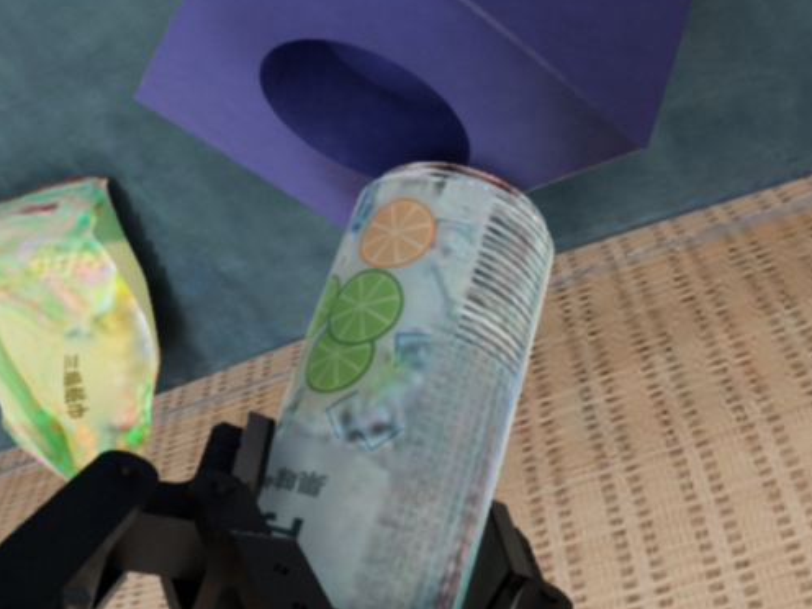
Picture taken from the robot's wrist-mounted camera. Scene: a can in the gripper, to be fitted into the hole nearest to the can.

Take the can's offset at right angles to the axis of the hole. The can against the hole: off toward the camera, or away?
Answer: away
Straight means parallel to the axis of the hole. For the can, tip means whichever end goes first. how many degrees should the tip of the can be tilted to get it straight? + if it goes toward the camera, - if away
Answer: +6°
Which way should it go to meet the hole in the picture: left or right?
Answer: Left
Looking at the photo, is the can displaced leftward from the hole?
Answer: No
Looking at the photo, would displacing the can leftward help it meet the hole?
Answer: Yes
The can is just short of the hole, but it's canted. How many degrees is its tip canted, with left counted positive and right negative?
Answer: +5°
